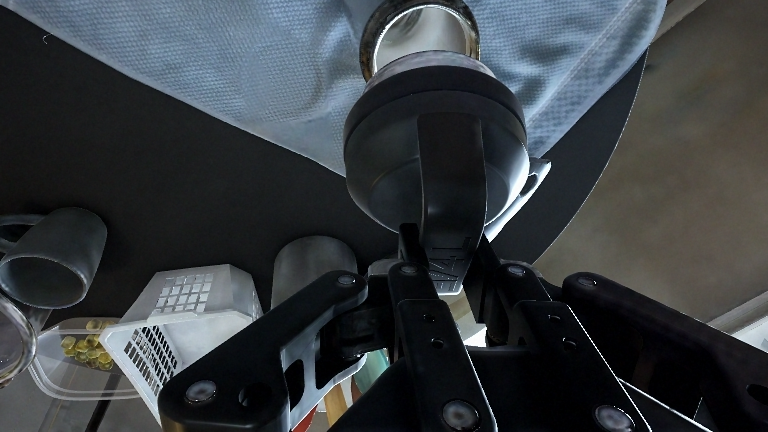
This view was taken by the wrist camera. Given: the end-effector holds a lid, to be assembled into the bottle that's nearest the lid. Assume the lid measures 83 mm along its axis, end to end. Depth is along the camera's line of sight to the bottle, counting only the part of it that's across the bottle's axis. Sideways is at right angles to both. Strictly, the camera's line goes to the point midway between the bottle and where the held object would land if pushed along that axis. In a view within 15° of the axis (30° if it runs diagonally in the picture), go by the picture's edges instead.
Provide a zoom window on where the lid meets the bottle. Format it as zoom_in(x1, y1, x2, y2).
zoom_in(210, 0, 580, 370)
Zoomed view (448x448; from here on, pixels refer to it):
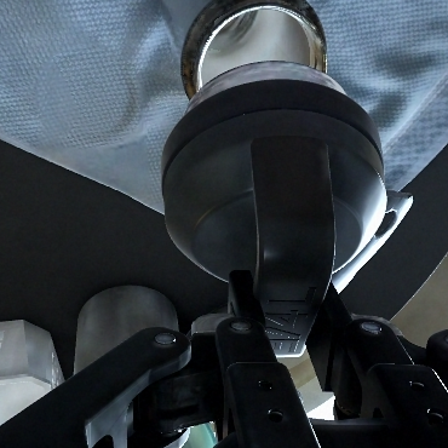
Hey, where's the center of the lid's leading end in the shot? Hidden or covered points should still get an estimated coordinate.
(265, 137)
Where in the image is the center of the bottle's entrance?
(262, 76)
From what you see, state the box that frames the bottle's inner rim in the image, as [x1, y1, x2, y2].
[199, 7, 324, 136]
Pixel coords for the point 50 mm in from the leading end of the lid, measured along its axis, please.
(275, 239)
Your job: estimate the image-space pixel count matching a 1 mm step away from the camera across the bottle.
1.7
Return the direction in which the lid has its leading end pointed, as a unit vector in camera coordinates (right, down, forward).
[0.00, -0.82, 0.58]
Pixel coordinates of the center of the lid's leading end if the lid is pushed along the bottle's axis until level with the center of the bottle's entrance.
(223, 60)
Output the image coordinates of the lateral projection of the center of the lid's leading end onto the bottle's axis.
(316, 157)
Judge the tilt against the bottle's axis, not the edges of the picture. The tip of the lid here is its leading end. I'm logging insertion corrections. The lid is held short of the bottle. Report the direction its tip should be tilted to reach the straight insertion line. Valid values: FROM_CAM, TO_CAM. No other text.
FROM_CAM
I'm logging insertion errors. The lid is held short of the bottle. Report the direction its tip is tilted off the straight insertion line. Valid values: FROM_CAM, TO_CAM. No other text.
TO_CAM
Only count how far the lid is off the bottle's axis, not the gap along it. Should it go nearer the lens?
No
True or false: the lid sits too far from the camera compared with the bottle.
False
